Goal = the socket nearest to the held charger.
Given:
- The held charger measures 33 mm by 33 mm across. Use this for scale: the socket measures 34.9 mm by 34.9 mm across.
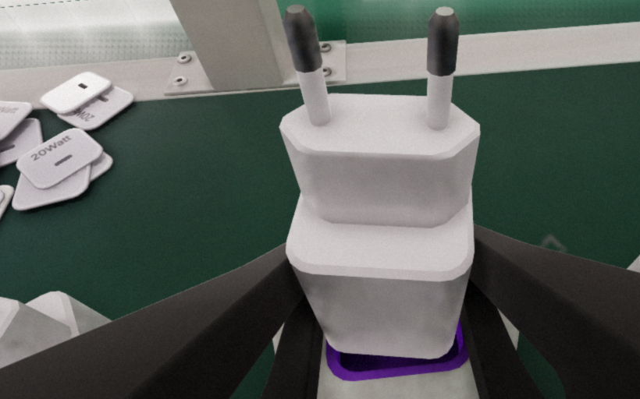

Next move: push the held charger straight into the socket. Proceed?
Not yet. Roll the held charger 10° anticlockwise, as seen from its back end. Then guide it straight in.

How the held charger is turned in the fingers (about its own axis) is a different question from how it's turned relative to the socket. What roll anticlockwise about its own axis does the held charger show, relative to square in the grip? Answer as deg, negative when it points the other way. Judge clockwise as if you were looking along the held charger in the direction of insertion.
-9

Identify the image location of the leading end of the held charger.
(392, 294)

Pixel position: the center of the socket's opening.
(395, 302)

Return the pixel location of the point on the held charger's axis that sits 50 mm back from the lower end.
(382, 174)

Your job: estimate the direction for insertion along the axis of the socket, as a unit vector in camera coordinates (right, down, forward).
[0.03, 0.61, 0.79]

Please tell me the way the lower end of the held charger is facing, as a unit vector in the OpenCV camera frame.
[0.02, 0.63, 0.78]

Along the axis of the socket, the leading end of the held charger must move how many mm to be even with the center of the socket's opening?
6.8 mm

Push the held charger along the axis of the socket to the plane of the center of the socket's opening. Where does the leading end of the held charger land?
(393, 303)
